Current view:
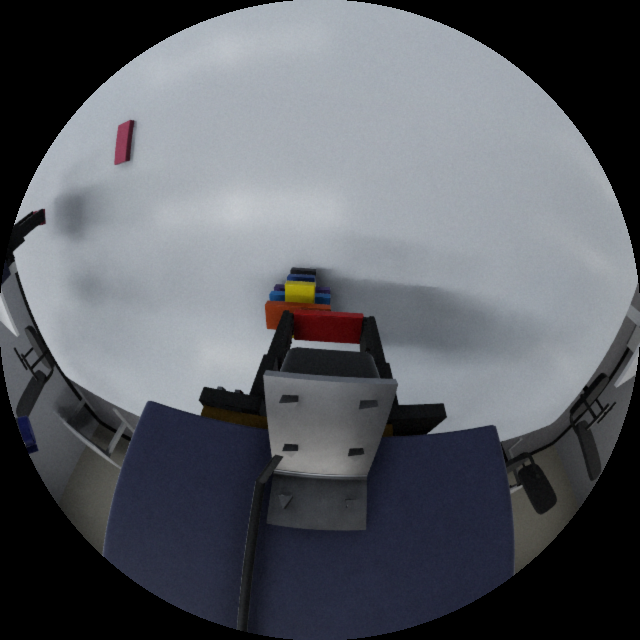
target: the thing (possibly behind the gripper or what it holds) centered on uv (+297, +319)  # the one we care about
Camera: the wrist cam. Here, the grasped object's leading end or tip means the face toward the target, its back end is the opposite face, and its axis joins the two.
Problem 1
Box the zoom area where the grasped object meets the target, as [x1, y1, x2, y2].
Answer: [230, 210, 420, 400]
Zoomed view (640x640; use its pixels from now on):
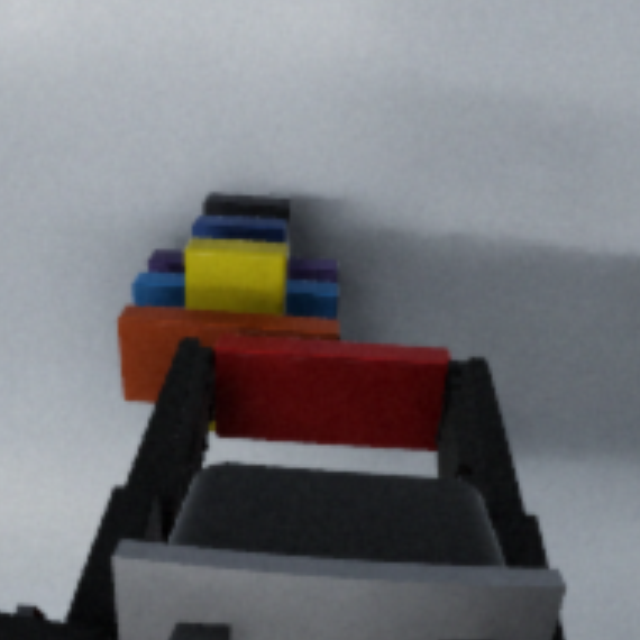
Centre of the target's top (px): (225, 370)
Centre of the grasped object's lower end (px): (331, 384)
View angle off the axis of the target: 33°
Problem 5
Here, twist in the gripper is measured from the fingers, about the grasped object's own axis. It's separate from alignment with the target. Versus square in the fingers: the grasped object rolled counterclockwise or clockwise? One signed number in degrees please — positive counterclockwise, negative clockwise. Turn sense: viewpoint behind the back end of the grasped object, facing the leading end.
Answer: 1
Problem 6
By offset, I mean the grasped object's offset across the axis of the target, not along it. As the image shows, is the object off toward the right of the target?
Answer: Yes
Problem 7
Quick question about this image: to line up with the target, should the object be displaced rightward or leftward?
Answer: It should be displaced leftward.
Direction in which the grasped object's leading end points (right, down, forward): [0.06, -0.51, 0.86]
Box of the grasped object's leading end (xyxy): [218, 331, 450, 433]
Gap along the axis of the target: 3.0 mm
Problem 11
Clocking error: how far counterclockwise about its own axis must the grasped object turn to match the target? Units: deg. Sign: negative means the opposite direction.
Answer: -1
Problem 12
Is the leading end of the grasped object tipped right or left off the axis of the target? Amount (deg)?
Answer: 0°
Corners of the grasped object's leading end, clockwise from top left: (218, 331), (450, 346), (436, 433), (219, 419)
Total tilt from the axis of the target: 1°
